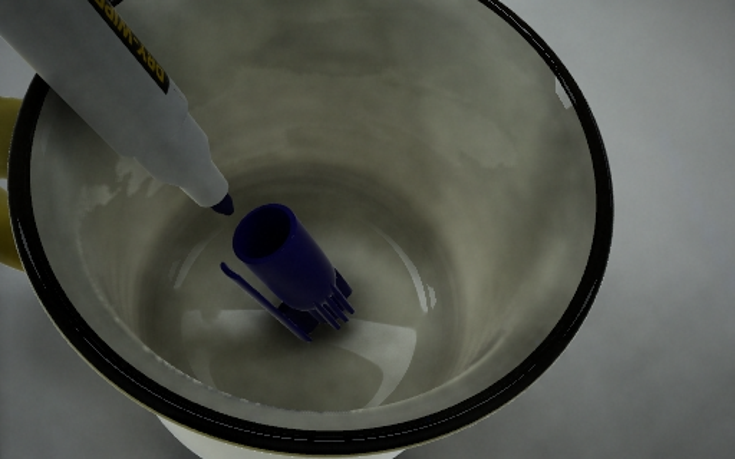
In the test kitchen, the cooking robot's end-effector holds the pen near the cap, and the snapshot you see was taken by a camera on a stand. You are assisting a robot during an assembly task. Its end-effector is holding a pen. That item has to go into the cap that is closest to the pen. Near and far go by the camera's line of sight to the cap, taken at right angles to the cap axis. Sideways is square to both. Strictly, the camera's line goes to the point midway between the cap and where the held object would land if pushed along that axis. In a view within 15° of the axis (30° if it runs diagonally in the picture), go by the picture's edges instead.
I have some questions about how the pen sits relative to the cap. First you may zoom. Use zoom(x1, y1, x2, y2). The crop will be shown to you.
zoom(140, 130, 320, 310)
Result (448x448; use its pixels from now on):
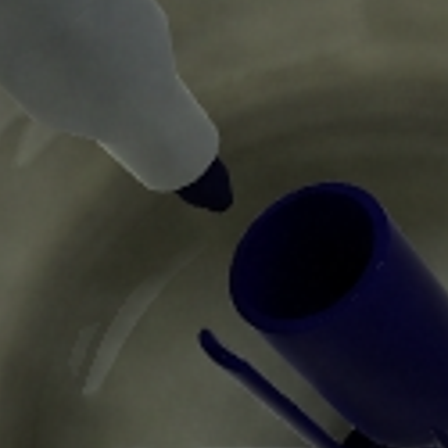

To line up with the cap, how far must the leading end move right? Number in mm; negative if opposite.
2.3

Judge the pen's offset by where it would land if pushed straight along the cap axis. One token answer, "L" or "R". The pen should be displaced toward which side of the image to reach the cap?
R

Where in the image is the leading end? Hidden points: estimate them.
(225, 206)

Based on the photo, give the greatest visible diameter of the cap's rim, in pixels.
151 px

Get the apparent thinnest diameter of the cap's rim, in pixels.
108 px

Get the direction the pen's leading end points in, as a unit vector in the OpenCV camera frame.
[0.33, 0.53, 0.78]

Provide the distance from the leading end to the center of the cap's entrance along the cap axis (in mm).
10.5 mm

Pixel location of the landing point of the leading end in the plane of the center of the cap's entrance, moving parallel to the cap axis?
(285, 271)

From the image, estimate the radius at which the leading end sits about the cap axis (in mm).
2.3 mm
